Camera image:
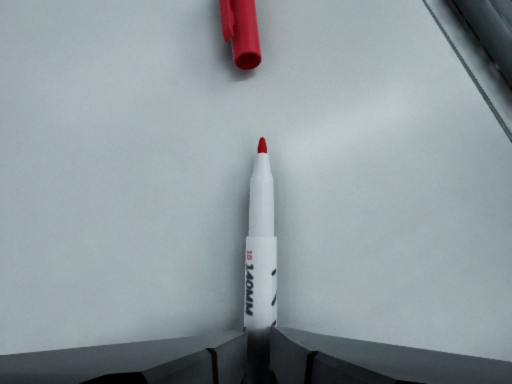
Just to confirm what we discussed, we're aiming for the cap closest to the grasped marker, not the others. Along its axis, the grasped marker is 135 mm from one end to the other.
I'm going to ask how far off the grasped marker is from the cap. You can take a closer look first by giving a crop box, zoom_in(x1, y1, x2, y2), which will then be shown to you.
zoom_in(130, 0, 400, 270)
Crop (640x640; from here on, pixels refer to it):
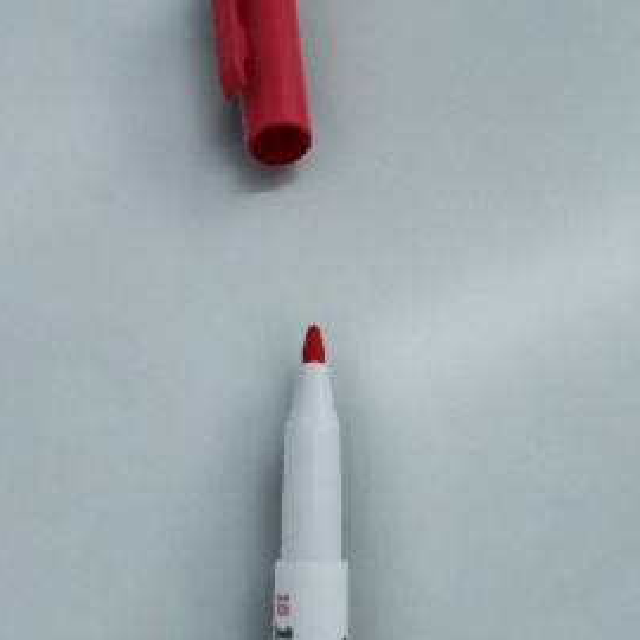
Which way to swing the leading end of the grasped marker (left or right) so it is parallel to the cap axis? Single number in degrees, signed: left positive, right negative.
8
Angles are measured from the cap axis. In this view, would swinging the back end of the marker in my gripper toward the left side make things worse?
Yes
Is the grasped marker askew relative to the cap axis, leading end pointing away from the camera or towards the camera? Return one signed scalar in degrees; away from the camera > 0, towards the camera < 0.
4
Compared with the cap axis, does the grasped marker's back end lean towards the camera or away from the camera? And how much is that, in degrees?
4 degrees towards
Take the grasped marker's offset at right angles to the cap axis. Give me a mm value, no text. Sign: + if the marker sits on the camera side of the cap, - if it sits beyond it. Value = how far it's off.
2.7
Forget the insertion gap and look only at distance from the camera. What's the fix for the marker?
Move it away from the camera.
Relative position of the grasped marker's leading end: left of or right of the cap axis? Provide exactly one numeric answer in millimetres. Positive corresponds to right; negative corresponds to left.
1.7
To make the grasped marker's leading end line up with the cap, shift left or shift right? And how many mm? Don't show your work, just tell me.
1.7 mm left
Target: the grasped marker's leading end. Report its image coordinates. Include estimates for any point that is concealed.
(313, 325)
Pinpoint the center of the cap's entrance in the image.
(279, 145)
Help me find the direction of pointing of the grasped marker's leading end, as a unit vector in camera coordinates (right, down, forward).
[0.01, -0.98, 0.18]
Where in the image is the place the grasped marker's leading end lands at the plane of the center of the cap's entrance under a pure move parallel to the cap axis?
(288, 132)
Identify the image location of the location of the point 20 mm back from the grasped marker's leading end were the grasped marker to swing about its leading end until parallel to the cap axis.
(330, 455)
